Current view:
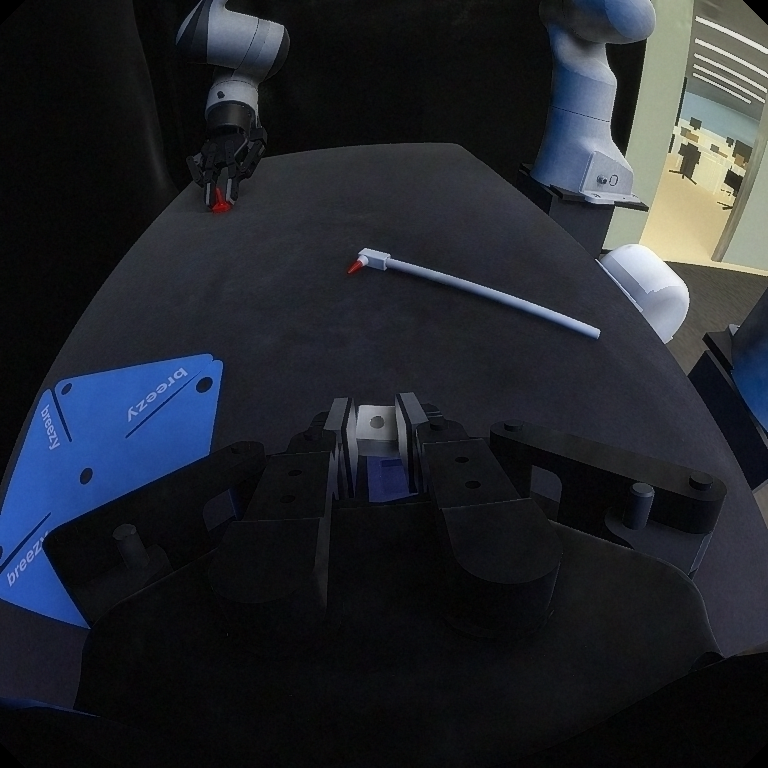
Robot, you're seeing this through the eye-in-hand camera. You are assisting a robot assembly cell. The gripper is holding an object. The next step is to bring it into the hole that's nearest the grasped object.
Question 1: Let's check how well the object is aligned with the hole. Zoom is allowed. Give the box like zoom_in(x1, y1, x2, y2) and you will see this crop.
zoom_in(320, 390, 440, 510)
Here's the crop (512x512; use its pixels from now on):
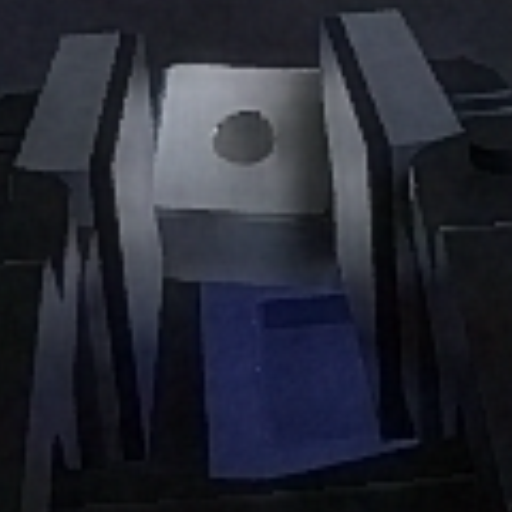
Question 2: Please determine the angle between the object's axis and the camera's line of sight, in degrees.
32.7 degrees
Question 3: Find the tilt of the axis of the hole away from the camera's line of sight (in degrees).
25.7 degrees
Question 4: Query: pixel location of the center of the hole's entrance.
(338, 364)
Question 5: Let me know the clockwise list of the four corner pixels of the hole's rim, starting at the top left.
(252, 301), (408, 287), (428, 429), (264, 444)
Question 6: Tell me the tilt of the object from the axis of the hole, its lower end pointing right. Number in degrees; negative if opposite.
0.9
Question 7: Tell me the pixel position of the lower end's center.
(252, 210)
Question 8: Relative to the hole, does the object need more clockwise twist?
No.
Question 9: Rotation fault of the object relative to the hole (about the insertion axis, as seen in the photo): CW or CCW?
CW
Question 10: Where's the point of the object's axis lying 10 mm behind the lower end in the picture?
(246, 150)
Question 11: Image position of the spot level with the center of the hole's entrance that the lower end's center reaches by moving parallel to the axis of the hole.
(262, 340)
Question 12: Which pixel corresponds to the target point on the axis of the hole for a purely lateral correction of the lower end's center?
(340, 237)
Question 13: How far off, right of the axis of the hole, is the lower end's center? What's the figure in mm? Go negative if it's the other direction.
-8
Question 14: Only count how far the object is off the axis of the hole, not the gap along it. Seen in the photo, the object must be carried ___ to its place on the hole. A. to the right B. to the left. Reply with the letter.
A
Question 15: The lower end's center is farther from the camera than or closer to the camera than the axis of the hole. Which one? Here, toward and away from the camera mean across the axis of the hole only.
Farther
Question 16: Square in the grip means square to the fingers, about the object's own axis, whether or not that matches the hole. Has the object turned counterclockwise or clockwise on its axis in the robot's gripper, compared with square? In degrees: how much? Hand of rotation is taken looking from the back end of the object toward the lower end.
Clockwise, 9.5 degrees
